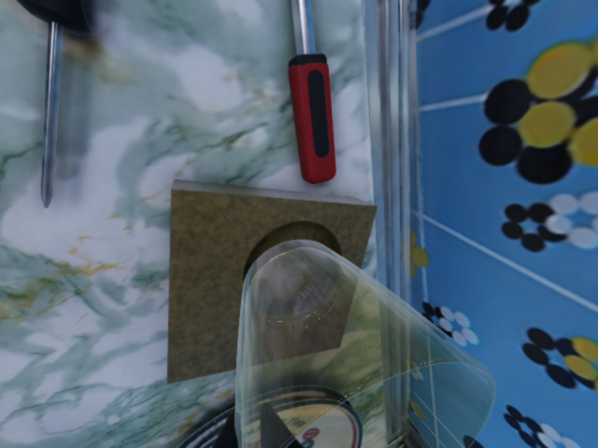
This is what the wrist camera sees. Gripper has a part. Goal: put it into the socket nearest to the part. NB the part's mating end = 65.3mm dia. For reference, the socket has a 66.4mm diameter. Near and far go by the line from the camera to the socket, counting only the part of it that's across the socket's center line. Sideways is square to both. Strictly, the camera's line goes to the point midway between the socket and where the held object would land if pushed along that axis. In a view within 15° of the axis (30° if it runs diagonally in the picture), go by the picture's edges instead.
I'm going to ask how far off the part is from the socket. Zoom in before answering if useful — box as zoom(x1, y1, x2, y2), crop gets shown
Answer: zoom(140, 128, 460, 448)
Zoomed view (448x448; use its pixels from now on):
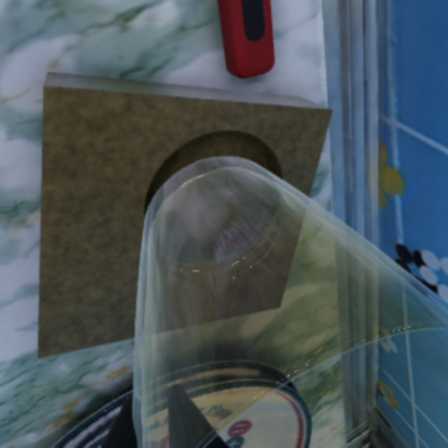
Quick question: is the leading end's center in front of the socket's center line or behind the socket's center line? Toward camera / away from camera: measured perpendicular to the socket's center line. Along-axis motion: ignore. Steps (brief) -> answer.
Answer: Leading end at (214, 217), socket at (218, 200)
Gap along the axis ≈ 4.2 mm
Pushed straight in, it lands at (211, 212)
Its miss has a component of 4.7 px away from the viewer
Scale that way ≈ 1.77 px/mm
Offset = 4.7 / 1.77 = 2.7 mm
Answer: behind
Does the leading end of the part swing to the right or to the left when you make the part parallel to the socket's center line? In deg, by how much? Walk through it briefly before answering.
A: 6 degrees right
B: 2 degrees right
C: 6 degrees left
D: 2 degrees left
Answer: Leading end at (214, 217)
50 mm back along its center line: (259, 310)
If it were straight, that would be at (273, 301)
The difference has a component of 16.7 px to the left
At about 3.26 px/mm, that's 16.7 / 3.26 = 5.1 mm
Its tail end leans asin(5.1 / 50) = 6° that way, so its leading end points to the right
Answer: C
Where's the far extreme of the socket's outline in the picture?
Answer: (250, 244)
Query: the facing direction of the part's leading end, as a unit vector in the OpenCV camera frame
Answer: [-0.30, -0.37, 0.88]
